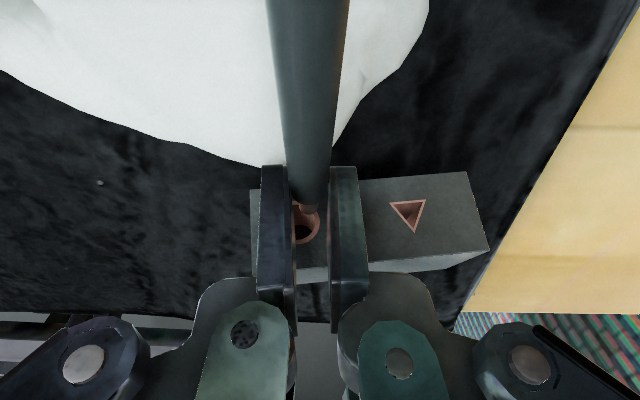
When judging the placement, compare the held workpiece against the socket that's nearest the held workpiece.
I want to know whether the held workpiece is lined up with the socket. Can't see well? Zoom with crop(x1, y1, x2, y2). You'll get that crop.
crop(250, 130, 390, 270)
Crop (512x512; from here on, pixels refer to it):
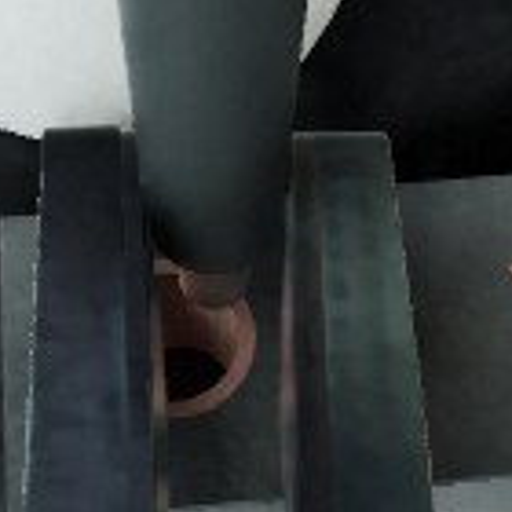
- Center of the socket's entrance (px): (171, 336)
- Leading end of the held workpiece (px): (214, 276)
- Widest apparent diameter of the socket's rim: 136 px
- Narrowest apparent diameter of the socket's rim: 128 px
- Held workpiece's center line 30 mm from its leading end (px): (213, 95)
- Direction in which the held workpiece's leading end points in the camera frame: [-0.03, 0.38, 0.92]
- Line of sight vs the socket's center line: 18 degrees
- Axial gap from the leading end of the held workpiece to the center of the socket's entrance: 0.6 mm
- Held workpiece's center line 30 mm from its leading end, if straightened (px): (211, 103)
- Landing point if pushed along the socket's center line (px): (214, 279)
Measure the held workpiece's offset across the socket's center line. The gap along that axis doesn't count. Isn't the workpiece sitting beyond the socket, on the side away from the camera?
Yes
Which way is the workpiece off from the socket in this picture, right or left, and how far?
Right, 4.0 mm
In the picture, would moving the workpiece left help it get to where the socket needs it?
Yes
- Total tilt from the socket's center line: 1 degree
